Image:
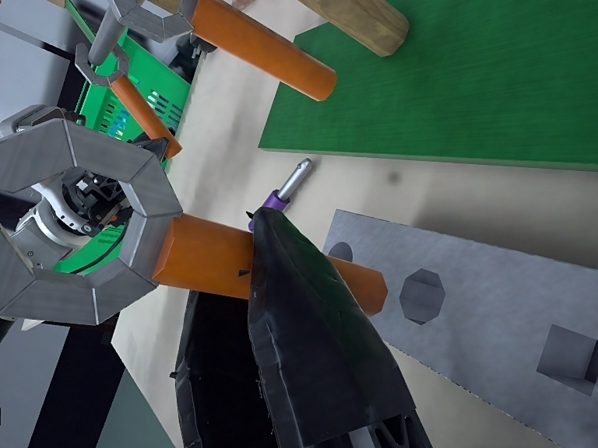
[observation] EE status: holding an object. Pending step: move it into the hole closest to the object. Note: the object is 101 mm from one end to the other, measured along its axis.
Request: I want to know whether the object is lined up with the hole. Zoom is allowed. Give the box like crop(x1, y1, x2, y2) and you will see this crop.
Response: crop(290, 190, 470, 370)
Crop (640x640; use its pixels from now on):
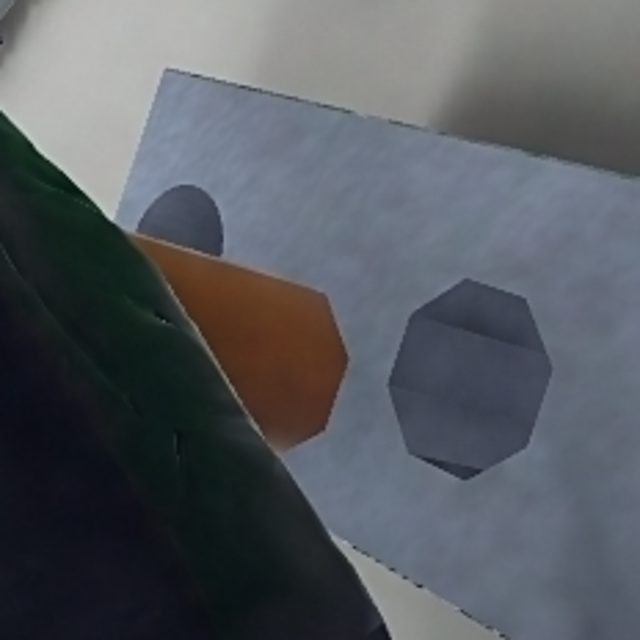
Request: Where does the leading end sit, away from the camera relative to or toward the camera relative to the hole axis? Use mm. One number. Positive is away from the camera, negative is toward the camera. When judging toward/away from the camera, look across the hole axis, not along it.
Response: +1.8
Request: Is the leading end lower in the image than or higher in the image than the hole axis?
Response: Lower
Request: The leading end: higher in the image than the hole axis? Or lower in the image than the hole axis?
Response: Lower
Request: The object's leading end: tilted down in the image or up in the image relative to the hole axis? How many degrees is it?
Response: 0°
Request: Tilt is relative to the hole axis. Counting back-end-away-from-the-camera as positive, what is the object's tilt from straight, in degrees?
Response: -8 degrees
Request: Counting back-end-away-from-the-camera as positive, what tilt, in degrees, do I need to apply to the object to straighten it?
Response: 8 degrees
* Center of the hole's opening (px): (465, 377)
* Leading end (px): (273, 365)
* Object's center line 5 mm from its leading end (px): (236, 357)
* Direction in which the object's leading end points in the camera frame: [0.73, 0.25, 0.64]
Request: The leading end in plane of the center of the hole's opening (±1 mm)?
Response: No
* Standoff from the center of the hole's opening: 22.3 mm
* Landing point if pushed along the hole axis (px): (442, 408)
